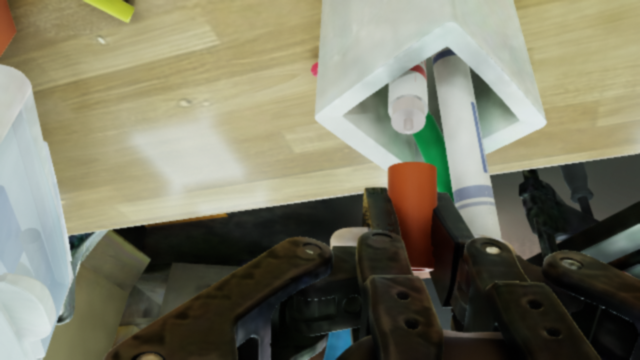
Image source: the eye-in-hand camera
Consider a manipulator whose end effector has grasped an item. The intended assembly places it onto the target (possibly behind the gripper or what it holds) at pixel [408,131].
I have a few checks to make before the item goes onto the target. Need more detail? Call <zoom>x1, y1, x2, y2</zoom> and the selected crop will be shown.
<zoom>320, 90, 510, 280</zoom>
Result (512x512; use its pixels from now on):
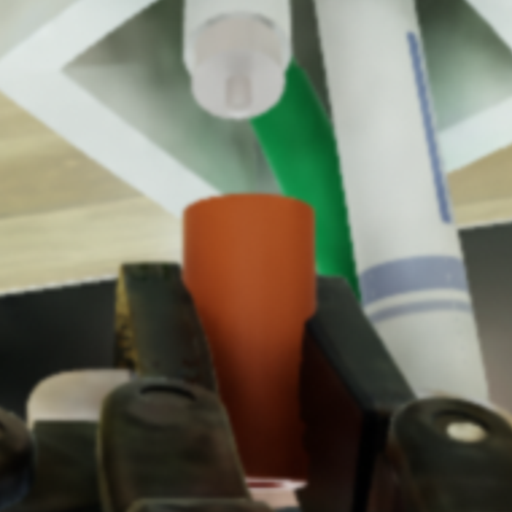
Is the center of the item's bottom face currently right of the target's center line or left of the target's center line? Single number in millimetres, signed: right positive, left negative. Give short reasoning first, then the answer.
Leading end at (247, 211), target at (239, 112)
Gap along the axis ≈ 15.8 mm
Pushed straight on, it lands at (241, 114)
Its miss has a component of 2.0 px right
Scale that way ≈ 7.9 px/mm
Offset = 2.0 / 7.9 = 0.3 mm
Answer: 0.3
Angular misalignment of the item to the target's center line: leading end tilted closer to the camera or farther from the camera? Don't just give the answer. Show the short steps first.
If it were straight, the item would be seen about 53° from end-on
It's seen about 74° from end-on
Its tail end leans 74 - 53 = 21° farther from the camera, so its leading end points closer to the camera
Answer: closer
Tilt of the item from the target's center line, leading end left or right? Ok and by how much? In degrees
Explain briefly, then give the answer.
Leading end at (247, 211)
30 mm back along its center line: (249, 459)
If it were straight, that would be at (262, 431)
The difference has a component of 15.7 px left
At about 9.04 px/mm, that's 15.7 / 9.04 = 1.7 mm
Its tail end leans asin(1.7 / 30) = 3° that way, so its leading end points right
Answer: right, 3 deg
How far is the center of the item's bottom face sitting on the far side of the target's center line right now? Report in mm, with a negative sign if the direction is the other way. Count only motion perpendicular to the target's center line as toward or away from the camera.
0.3
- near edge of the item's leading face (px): (245, 192)
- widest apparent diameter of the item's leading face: 132 px
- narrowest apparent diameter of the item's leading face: 37 px
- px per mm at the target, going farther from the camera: 5.1
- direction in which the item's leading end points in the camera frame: [0.04, -0.97, 0.26]
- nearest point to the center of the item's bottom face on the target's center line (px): (245, 210)
